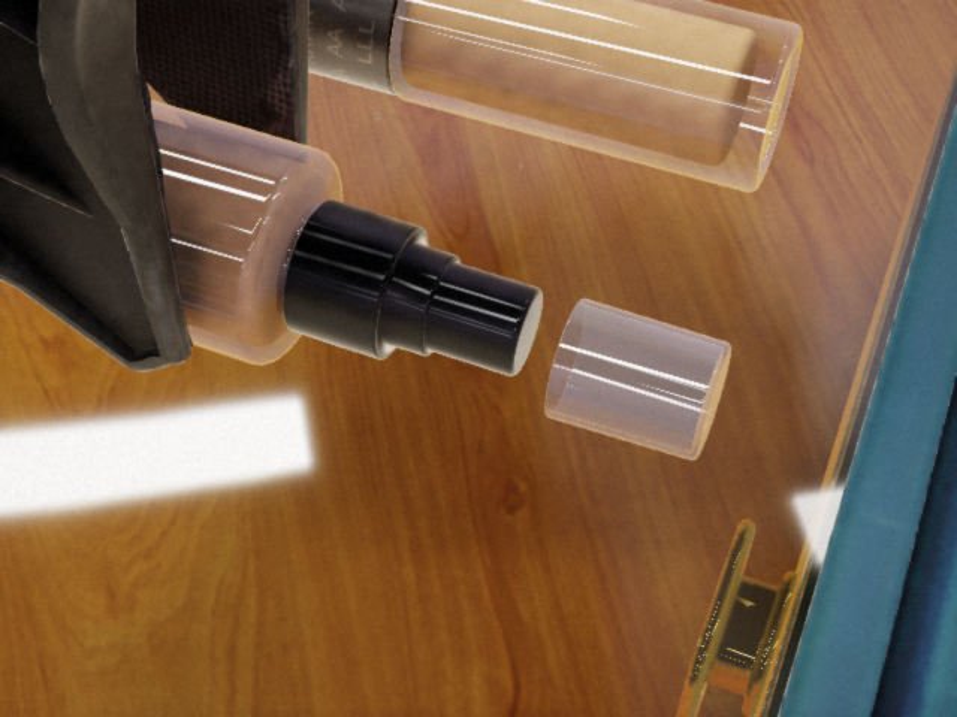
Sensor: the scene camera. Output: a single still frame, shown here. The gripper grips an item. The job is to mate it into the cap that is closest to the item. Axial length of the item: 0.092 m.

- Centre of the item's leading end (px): (528, 333)
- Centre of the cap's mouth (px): (565, 357)
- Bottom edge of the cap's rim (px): (549, 412)
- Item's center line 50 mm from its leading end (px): (244, 244)
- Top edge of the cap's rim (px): (582, 303)
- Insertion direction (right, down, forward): [0.93, 0.29, -0.22]
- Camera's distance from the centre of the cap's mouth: 24.3 cm
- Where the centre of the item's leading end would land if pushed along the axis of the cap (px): (571, 346)
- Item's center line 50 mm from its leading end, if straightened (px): (244, 247)
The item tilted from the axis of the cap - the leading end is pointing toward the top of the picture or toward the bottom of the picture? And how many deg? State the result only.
Down, 1 deg
